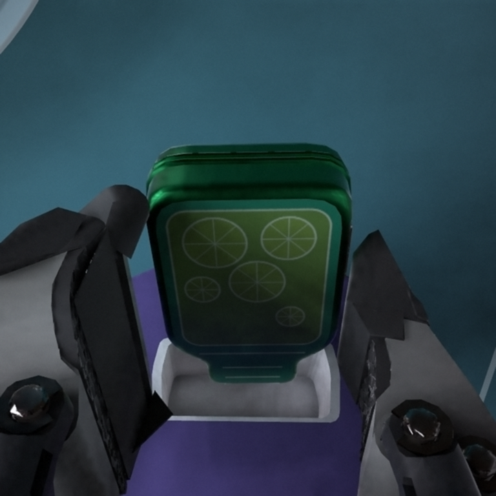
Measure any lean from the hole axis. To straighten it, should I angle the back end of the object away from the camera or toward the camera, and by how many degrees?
Toward the camera, 12 degrees
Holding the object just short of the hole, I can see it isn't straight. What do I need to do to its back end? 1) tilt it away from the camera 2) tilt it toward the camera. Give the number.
2
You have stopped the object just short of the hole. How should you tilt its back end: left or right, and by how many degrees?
Right, 5°
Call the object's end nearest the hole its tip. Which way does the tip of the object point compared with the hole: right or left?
Right
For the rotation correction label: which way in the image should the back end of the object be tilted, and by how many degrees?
Right, 5°
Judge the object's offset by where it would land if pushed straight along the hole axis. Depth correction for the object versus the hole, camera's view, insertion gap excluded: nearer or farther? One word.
nearer
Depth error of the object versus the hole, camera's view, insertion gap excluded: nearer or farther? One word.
farther
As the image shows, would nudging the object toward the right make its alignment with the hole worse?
Yes
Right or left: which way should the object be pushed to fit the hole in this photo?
It should be pushed to the left.
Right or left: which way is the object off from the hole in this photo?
It's off to the right.
